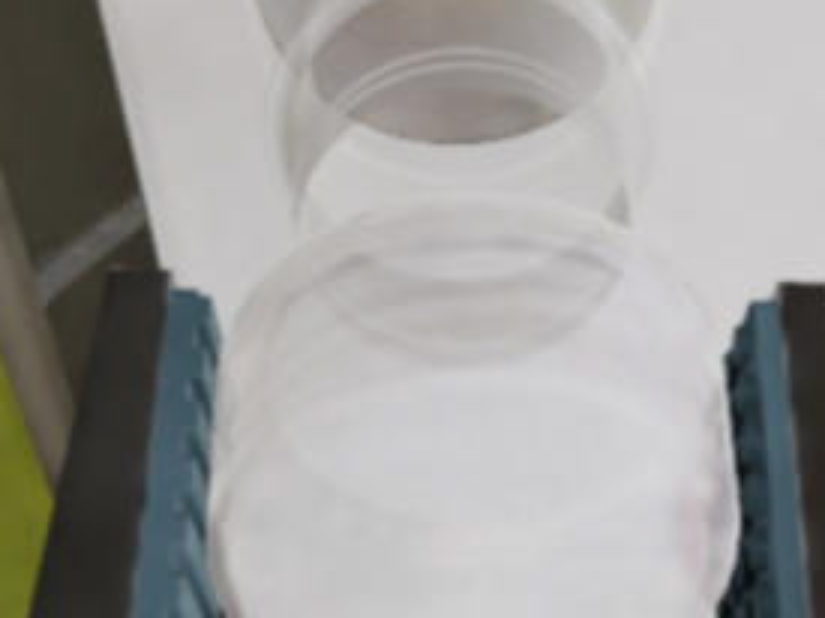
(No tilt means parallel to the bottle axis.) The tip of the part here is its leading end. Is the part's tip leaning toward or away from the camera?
It's leaning toward the camera.

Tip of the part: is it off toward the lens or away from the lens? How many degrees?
Toward the lens, 5°

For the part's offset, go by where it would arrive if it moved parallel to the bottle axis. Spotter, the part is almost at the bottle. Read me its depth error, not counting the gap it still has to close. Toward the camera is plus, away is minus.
-0.6 mm

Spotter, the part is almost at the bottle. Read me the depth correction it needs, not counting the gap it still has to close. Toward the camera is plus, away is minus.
+0.6 mm
